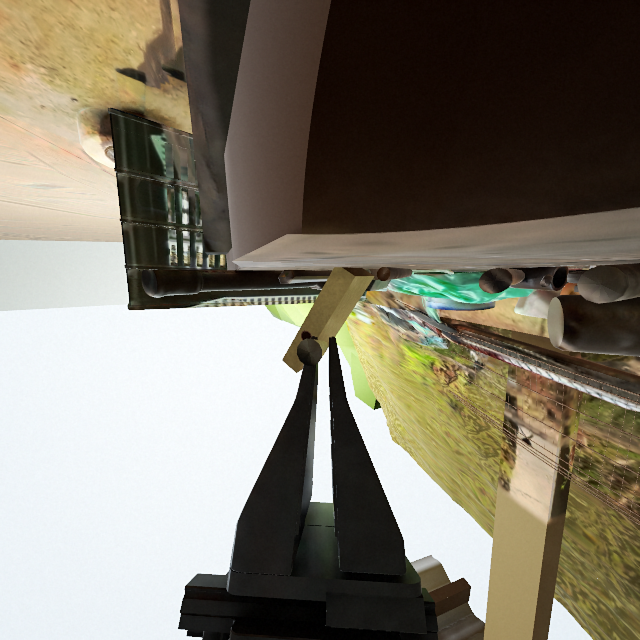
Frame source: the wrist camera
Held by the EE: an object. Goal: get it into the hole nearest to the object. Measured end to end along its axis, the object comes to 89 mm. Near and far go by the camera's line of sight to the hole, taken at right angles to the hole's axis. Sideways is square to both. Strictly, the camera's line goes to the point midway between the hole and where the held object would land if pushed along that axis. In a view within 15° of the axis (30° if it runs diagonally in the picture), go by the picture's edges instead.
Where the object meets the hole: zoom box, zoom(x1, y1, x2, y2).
zoom(260, 290, 360, 390)
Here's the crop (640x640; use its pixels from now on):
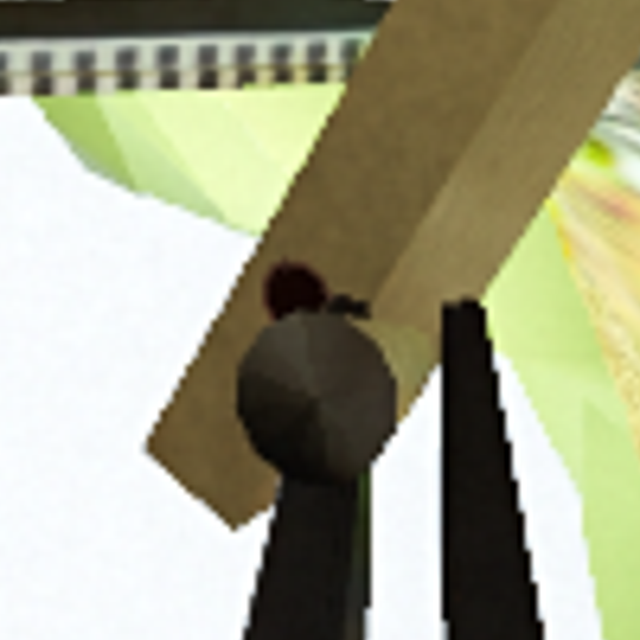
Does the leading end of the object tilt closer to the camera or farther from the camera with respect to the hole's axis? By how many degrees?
28° farther
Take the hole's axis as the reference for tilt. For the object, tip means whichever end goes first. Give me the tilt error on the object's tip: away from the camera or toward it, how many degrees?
Away from the camera, 28°
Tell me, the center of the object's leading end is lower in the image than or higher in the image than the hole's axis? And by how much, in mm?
8.9 mm lower
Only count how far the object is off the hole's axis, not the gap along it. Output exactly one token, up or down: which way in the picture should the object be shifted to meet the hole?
up
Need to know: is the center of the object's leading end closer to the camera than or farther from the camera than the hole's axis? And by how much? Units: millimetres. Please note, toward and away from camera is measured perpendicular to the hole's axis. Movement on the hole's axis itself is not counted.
9.8 mm closer
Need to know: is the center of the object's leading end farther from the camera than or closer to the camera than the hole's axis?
Closer
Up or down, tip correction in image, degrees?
Up 2°
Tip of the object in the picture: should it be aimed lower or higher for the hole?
higher
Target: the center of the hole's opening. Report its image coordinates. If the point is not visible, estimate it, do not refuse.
(296, 297)
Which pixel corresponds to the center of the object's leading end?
(400, 354)
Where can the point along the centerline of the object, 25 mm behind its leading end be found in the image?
(389, 360)
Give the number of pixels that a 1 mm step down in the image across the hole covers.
10.6
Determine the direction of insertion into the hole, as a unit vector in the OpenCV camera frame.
[0.44, -0.16, 0.88]
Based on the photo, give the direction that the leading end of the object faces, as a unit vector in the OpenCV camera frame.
[0.04, 0.09, 1.00]
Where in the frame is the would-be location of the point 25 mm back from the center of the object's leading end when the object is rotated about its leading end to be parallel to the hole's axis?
(255, 437)
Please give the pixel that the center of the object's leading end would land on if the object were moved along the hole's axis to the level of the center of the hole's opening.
(420, 343)
